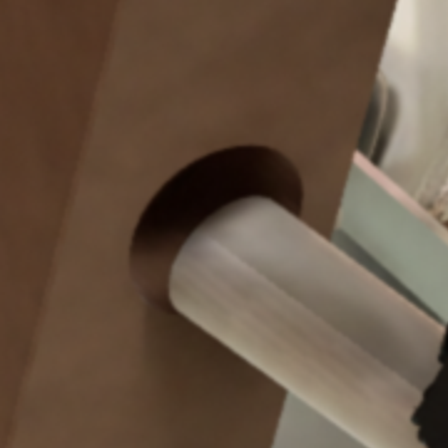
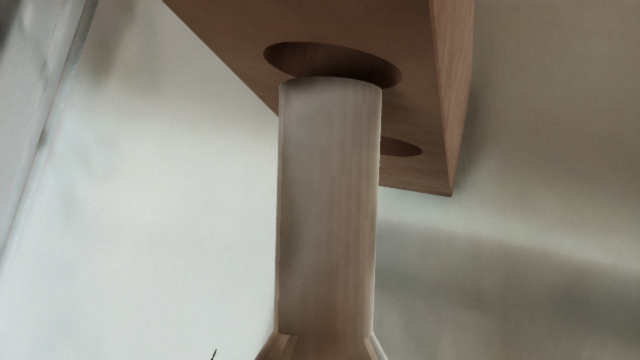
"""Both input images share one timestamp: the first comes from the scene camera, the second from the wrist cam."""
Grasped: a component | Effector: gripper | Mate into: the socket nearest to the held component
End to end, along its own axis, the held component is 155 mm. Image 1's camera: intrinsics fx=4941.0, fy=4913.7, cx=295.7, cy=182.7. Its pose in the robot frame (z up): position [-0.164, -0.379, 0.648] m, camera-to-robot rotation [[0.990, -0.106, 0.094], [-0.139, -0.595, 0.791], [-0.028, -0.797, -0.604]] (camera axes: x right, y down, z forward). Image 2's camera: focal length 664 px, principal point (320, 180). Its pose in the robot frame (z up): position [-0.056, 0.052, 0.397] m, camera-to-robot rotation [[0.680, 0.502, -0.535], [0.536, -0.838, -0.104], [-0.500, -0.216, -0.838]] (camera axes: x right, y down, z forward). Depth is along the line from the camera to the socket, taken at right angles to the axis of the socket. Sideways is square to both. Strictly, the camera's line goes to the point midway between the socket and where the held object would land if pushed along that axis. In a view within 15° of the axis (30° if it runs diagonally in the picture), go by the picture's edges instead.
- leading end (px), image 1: (225, 254)
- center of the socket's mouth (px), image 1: (216, 228)
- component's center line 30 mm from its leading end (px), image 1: (399, 396)
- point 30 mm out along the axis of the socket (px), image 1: (366, 366)
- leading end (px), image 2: (330, 87)
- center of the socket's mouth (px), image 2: (332, 67)
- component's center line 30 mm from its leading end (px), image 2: (318, 271)
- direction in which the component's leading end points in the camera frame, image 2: [0.07, -0.99, 0.13]
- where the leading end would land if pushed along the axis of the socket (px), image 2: (333, 71)
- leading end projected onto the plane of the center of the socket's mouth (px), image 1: (212, 242)

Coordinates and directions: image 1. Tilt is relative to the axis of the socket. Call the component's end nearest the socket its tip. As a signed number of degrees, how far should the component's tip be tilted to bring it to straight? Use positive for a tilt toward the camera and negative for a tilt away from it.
-7°

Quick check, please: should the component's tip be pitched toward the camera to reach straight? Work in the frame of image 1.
No

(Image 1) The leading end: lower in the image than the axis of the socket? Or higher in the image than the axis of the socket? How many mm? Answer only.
lower, 1.5 mm

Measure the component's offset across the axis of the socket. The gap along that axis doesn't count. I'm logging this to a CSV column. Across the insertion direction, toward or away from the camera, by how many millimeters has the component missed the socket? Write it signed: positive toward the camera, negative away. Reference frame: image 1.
-1.0
